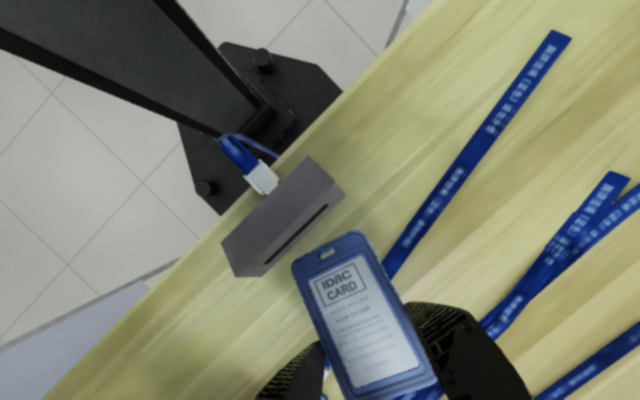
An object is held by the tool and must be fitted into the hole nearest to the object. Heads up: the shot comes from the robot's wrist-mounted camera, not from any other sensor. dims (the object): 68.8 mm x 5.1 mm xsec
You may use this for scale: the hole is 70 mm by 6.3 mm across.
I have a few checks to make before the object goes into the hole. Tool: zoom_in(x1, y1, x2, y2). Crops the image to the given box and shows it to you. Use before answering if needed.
zoom_in(190, 20, 570, 400)
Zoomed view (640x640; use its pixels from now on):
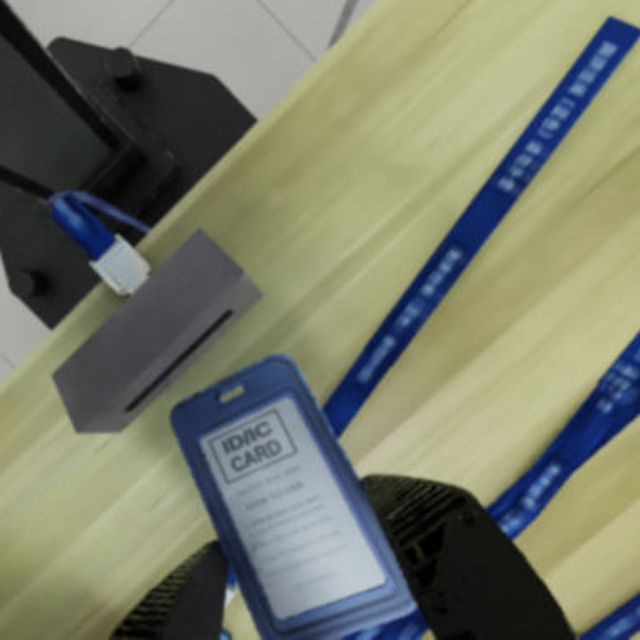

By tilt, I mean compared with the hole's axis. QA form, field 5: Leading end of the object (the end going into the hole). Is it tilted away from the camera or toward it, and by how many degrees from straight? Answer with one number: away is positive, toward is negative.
-17°

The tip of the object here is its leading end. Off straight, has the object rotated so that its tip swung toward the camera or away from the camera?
Toward the camera

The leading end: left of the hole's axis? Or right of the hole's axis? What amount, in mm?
12.5 mm right

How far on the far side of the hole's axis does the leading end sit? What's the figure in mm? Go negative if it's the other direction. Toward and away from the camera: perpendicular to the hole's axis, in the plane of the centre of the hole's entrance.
14.3

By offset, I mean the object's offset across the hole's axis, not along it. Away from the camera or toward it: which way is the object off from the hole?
away

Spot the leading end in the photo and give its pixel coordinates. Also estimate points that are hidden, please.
(224, 379)

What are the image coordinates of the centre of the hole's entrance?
(178, 361)

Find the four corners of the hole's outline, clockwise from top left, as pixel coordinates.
(121, 411), (229, 308), (234, 312), (130, 412)

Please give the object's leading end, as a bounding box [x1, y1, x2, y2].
[170, 350, 279, 406]

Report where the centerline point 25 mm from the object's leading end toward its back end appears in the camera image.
(247, 428)

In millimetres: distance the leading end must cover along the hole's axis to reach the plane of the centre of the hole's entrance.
15.2 mm

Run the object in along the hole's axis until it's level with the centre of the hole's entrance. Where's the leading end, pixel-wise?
(206, 356)
